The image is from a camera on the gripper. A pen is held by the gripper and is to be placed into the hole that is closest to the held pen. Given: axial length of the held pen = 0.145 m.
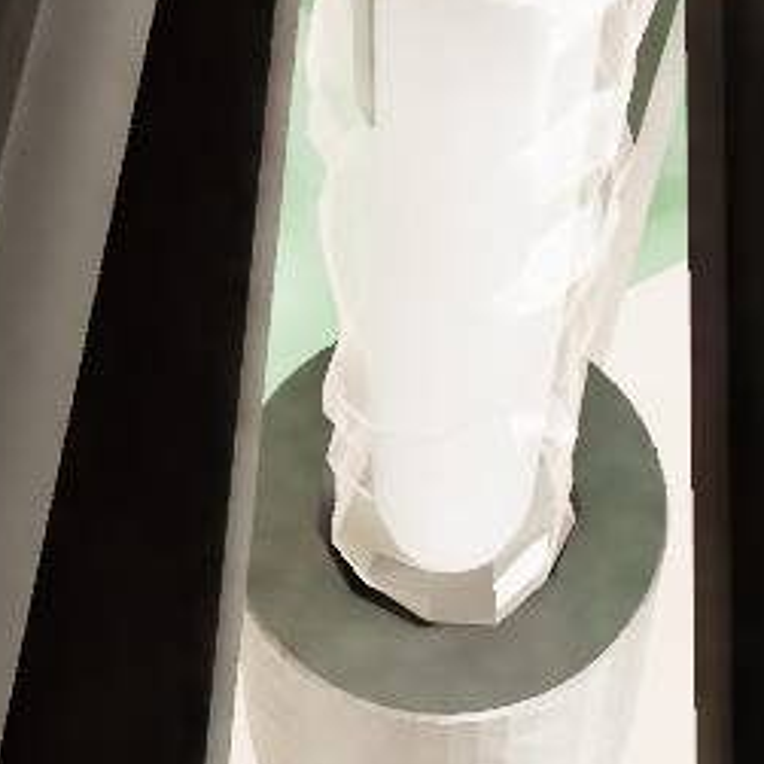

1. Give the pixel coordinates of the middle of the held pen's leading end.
(453, 514)
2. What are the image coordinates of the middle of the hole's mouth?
(448, 501)
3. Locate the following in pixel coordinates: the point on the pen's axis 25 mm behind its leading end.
(461, 362)
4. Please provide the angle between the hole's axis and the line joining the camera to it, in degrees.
27
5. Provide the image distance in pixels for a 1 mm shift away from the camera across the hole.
12.9
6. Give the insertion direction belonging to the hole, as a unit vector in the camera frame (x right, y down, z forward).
[-0.06, 0.67, 0.74]
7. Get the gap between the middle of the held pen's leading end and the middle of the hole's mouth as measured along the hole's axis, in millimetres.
3.5
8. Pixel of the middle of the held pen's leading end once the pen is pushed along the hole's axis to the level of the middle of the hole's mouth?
(452, 538)
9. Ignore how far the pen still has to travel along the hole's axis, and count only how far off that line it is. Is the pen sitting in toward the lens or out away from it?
in
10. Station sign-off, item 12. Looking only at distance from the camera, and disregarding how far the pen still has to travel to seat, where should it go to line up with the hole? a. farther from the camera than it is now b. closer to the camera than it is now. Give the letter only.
a
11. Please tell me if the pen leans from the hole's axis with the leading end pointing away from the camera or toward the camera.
Away
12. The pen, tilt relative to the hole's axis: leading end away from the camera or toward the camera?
Away
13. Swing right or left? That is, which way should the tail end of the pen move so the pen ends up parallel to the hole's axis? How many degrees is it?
0 degrees
